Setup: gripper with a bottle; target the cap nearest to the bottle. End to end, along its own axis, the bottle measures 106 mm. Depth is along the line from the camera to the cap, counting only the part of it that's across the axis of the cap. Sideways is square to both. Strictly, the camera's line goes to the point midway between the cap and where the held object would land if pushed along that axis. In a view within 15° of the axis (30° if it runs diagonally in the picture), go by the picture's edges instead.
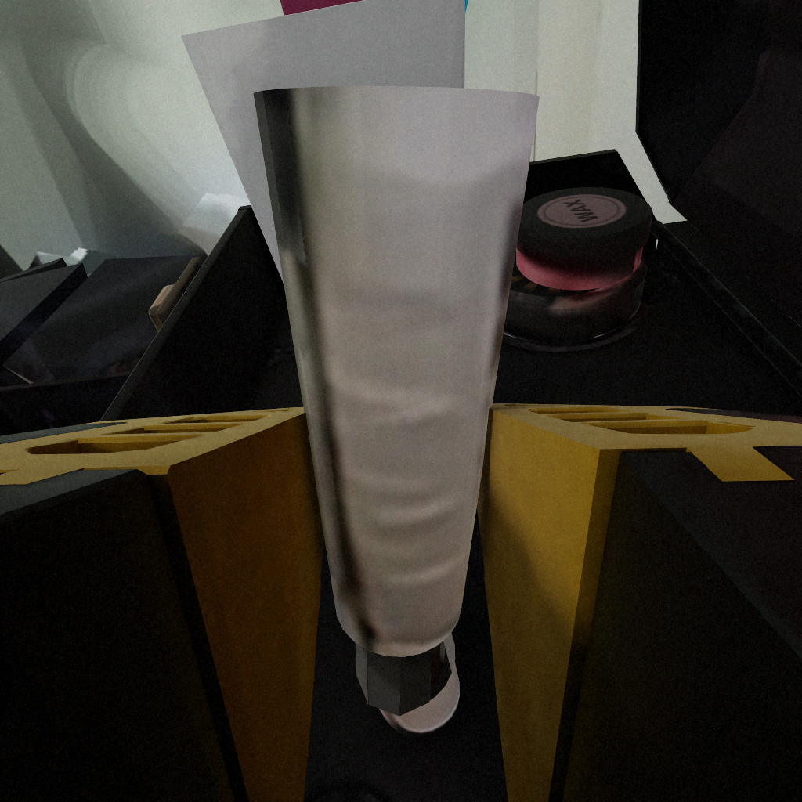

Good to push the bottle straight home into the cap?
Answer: Not yet. Swing the bottle's top 13 deg left and 10 deg toward the camera, pivoting on its leading end. Move the bottle 3 mm right and 6 mm away from the camera. Then slide it straight in.
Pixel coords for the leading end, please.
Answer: (397, 674)
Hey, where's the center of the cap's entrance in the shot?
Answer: (404, 652)
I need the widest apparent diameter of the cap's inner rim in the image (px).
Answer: 85 px
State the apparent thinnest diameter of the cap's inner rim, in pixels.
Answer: 79 px
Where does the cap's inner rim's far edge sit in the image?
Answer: (390, 616)
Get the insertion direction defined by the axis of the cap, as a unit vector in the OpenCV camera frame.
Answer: [0.15, 0.74, 0.65]
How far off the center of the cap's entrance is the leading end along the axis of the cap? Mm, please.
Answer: 7 mm
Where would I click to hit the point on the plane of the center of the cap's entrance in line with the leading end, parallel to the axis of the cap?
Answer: (402, 686)
